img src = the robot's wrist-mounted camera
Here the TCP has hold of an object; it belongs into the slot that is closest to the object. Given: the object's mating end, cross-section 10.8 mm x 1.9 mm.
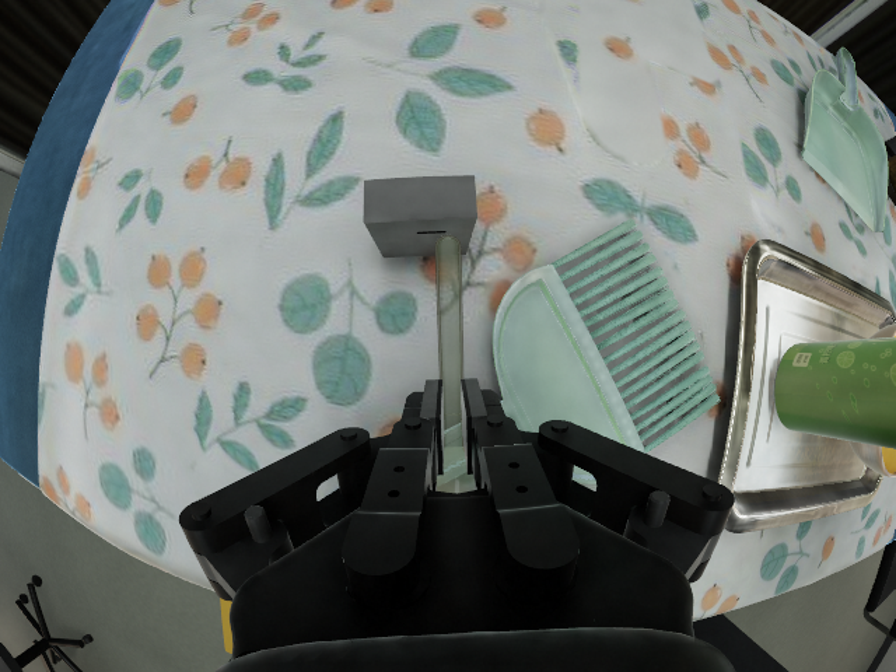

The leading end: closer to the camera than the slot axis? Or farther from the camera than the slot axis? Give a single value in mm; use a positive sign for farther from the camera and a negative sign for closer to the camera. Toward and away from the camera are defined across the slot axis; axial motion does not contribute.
4.5
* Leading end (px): (447, 235)
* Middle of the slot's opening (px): (431, 232)
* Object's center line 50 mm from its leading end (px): (451, 357)
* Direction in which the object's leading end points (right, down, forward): [-0.03, -1.00, 0.02]
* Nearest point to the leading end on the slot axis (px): (431, 232)
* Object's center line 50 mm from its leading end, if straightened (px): (452, 357)
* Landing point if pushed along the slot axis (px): (447, 235)
